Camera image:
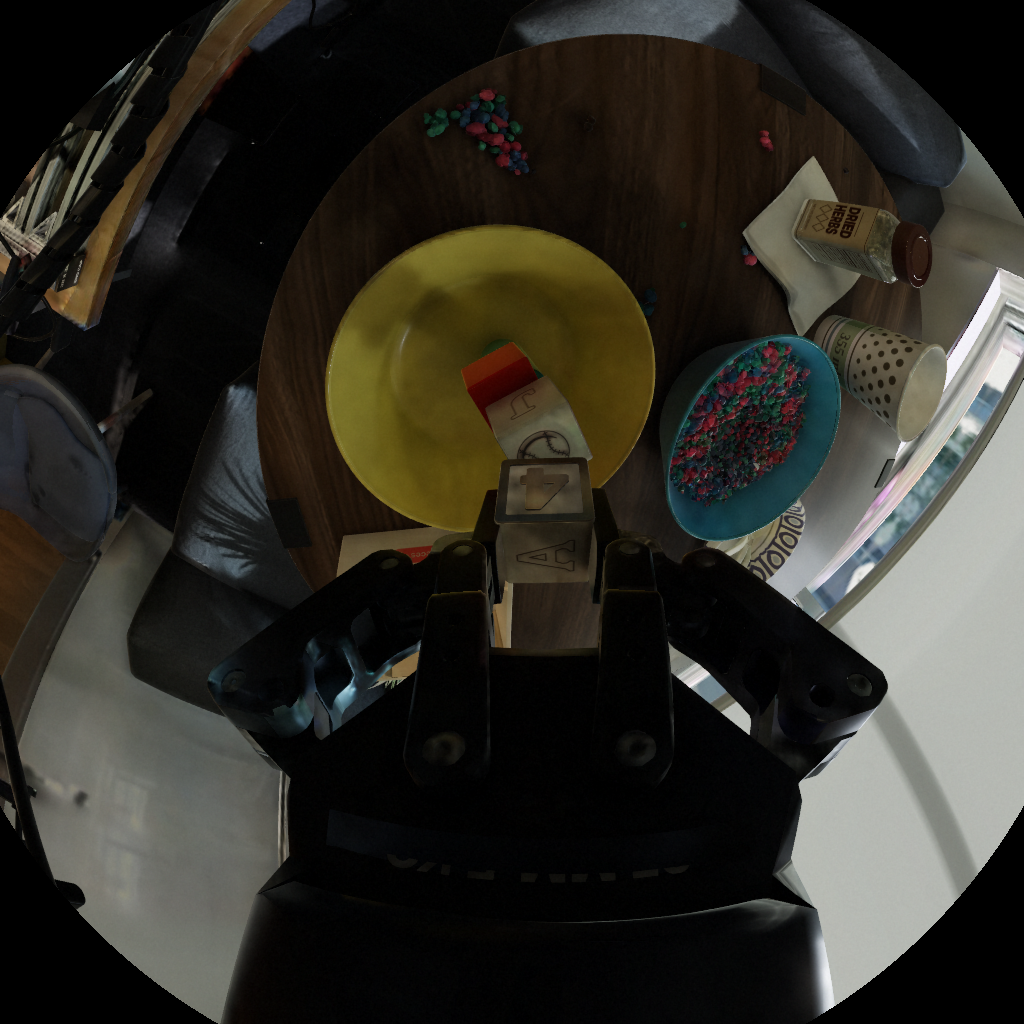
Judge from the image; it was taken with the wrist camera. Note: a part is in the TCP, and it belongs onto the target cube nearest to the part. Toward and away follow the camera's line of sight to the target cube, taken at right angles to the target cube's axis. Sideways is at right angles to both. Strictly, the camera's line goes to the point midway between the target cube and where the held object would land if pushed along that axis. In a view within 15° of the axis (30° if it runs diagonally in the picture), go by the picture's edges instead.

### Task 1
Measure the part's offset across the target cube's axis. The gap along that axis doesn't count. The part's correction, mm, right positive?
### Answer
7 mm

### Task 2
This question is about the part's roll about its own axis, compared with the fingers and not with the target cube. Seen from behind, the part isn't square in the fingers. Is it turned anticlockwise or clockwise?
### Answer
anticlockwise

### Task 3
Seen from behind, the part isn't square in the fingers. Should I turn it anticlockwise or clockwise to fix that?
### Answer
clockwise

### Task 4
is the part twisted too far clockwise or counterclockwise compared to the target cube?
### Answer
clockwise

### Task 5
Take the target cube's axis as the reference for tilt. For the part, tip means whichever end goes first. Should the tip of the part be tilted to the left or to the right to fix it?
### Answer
The tip should be tilted to the left.

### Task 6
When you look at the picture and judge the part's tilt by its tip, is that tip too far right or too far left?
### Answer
The tip is too far right.

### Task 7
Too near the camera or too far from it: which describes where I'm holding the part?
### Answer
Too far from it.

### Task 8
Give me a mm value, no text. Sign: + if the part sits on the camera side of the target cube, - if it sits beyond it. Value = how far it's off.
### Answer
-6

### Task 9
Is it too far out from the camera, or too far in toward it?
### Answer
Too far out from the camera, 6 mm.
